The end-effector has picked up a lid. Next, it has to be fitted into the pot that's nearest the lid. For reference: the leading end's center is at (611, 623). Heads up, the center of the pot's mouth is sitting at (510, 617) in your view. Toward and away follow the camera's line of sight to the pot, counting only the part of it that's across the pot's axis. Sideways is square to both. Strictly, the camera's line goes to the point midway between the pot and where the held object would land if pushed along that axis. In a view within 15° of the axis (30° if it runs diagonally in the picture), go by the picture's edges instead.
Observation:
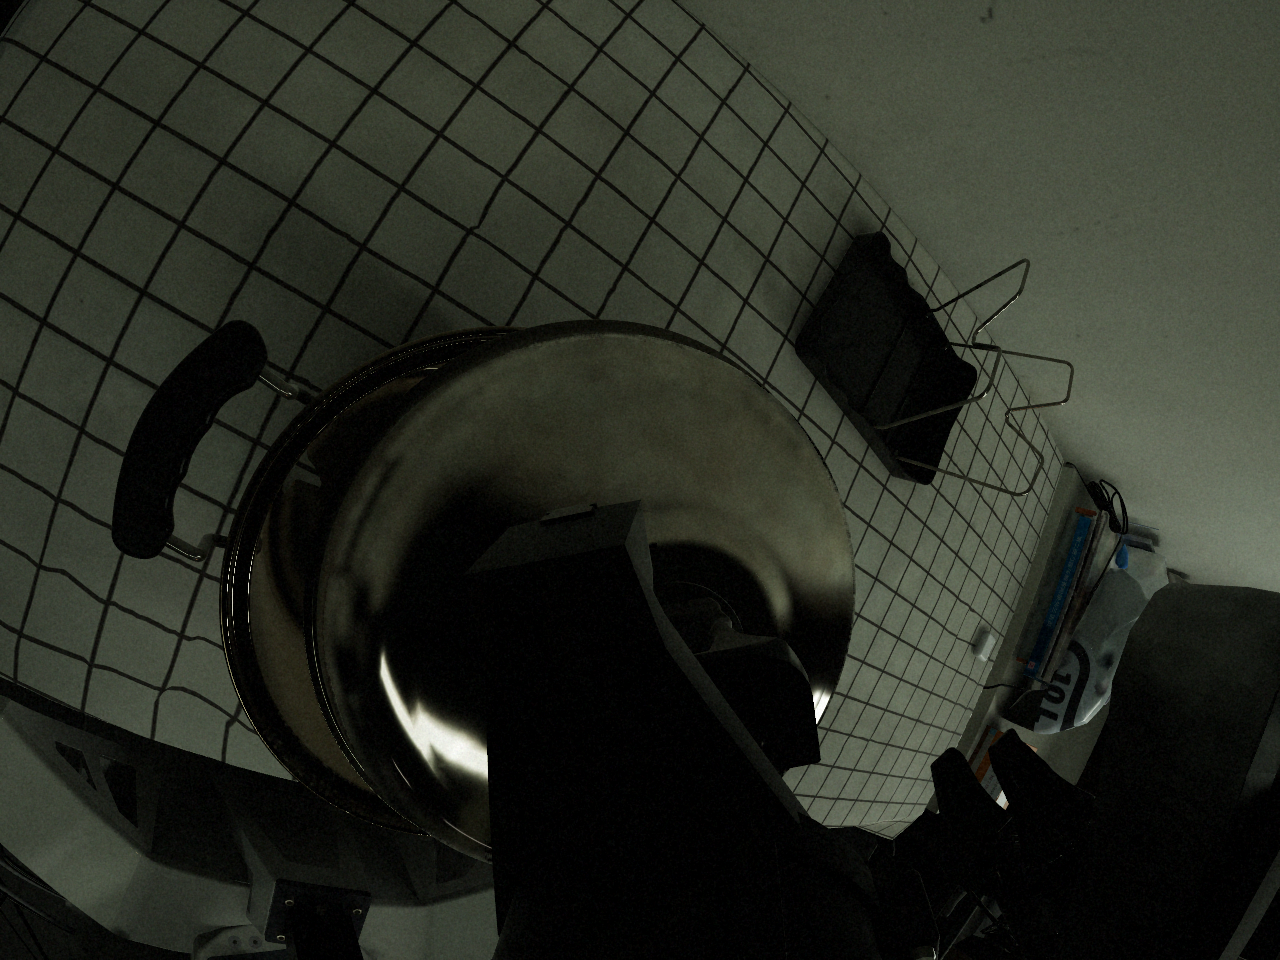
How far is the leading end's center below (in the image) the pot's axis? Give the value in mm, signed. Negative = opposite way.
-24.3
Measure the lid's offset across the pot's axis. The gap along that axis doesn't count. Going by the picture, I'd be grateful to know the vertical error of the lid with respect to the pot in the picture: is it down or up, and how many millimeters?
Up, 24.3 mm
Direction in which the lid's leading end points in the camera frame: [-0.42, -0.09, 0.90]
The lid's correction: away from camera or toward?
Toward the camera.
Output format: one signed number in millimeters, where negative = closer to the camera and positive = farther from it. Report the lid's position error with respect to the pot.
12.3
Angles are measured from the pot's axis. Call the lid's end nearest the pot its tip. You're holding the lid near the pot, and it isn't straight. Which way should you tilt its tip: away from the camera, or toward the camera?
toward
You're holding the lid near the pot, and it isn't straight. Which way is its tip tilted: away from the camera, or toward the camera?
away
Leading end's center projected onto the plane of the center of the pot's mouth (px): (569, 591)
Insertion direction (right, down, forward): [-0.52, -0.18, 0.84]
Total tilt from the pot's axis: 9°
